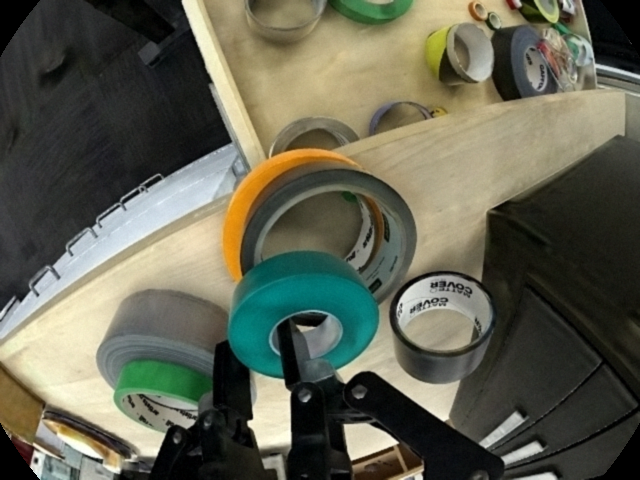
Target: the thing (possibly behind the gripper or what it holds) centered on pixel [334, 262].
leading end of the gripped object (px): (300,310)
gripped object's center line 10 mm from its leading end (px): (303,323)
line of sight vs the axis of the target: 37°
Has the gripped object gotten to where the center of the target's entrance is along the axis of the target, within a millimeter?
no
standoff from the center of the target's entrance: 7 mm
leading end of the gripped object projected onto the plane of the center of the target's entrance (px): (298,302)
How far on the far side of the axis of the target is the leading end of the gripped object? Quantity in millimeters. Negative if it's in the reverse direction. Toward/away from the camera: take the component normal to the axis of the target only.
18
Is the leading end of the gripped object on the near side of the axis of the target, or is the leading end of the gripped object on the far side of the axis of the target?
far side
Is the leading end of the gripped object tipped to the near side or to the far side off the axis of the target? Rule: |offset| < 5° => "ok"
ok
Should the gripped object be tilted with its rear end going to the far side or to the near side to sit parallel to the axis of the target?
far side
